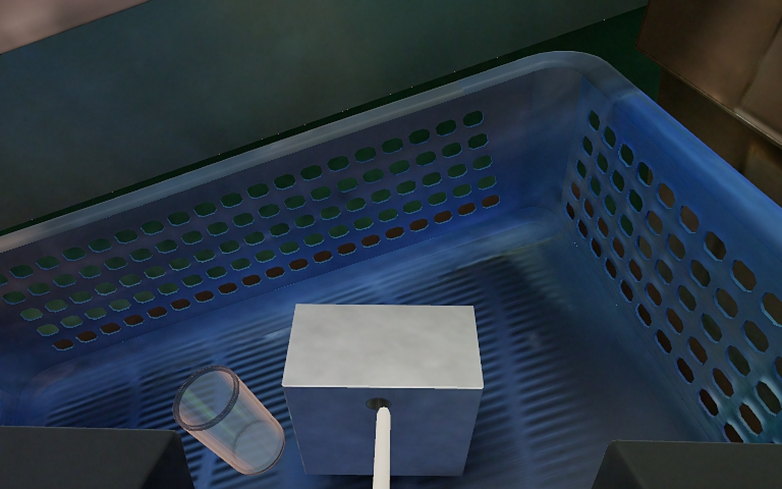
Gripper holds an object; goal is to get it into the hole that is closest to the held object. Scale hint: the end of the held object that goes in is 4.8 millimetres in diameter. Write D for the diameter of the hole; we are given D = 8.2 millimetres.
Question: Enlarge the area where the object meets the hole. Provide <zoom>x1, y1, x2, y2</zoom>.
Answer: <zoom>240, 329, 400, 489</zoom>
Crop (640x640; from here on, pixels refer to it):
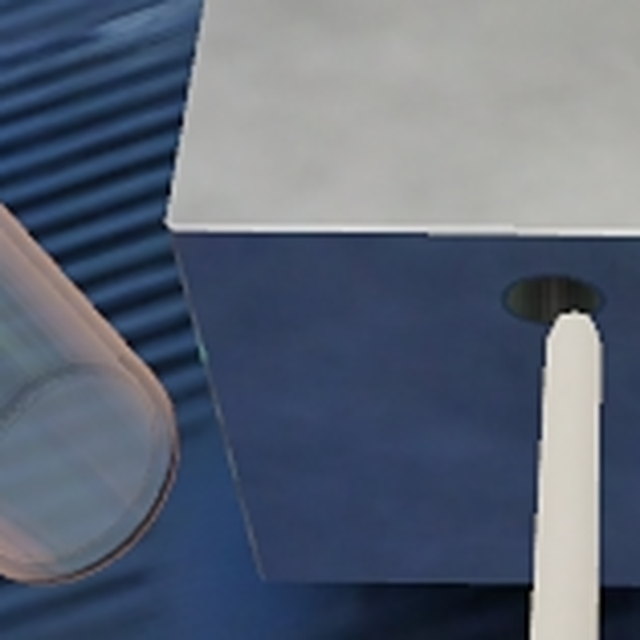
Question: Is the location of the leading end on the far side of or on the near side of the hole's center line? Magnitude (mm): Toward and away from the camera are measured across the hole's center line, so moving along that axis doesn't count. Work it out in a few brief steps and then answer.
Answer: Leading end at (574, 324), hole at (553, 300)
Gap along the axis ≈ 5.1 mm
Pushed straight in, it lands at (575, 270)
Its miss has a component of 30.1 px to the near side
Scale that way ≈ 5.7 px/mm
Offset = 30.1 / 5.7 = 5.3 mm
So: Near side, 5.3 mm
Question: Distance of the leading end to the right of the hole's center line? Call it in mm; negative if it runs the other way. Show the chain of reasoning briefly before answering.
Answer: Leading end at (574, 324), hole at (553, 300)
Gap along the axis ≈ 5.1 mm
Pushed straight in, it lands at (575, 270)
Its miss has a component of 21.6 px right
Scale that way ≈ 11.24 px/mm
Offset = 21.6 / 11.24 = 1.9 mm
So: 1.9
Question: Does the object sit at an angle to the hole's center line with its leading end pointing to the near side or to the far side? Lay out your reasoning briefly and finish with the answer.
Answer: If it were straight, the object would be seen about 62° from end-on
It's seen about 55° from end-on
Its rear end leans 62 - 55 = 7° to the near side, so its leading end points to the far side
So: Far side
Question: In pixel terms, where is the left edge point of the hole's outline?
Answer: (507, 299)
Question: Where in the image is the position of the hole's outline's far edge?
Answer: (552, 323)
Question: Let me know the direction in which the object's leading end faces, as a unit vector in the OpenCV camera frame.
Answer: [0.02, -0.62, 0.79]
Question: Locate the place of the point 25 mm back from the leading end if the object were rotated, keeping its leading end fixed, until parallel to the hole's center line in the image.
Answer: (567, 619)
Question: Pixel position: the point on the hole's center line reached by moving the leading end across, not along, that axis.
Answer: (551, 353)
